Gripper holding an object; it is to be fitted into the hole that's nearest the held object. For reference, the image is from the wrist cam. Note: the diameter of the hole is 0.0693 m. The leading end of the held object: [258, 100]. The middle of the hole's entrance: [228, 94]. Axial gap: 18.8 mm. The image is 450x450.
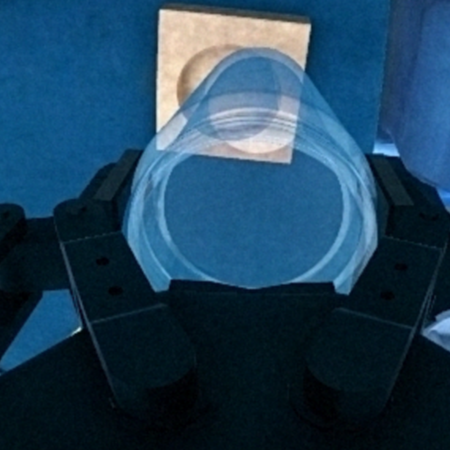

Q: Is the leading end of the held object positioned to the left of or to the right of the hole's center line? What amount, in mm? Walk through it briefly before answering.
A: Leading end at [258, 100], hole at [228, 94]
Gap along the axis ≈ 18.8 mm
Pushed straight in, it lands at [258, 88]
Its miss has a component of 29.2 px to the right
Scale that way ≈ 1.54 px/mm
Offset = 29.2 / 1.54 = 19.0 mm
Answer: right, 19.0 mm
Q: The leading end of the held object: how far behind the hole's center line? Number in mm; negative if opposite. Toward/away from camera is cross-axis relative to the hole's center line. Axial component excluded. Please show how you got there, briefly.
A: Leading end at [258, 100], hole at [228, 94]
Gap along the axis ≈ 18.8 mm
Pushed straight in, it lands at [258, 88]
Its miss has a component of 10.3 px toward the viewer
Scale that way ≈ 1.4 px/mm
Offset = 10.3 / 1.4 = 7.4 mm
Answer: -7.4
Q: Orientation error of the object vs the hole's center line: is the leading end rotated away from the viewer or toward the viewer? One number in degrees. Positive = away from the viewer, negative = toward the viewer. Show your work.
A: Leading end at [258, 100]
50 mm back along its center line: [257, 118]
If it were straight, that would be at [255, 140]
The difference has a component of 20.9 px toward the viewer
At about 1.71 px/mm, that's 20.9 / 1.71 = 12.2 mm
Its tail end leans asin(12.2 / 50) = 14° that way, so its leading end points away from the viewer
Answer: 14
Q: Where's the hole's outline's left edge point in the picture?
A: [176, 87]
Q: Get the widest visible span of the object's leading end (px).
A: 108 px
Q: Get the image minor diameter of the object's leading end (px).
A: 105 px
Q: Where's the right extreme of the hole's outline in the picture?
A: [280, 101]
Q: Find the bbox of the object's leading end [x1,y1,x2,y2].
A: [204, 47, 311, 152]
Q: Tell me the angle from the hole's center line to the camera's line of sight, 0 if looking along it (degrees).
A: 25°
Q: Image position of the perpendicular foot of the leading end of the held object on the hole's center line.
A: [226, 107]
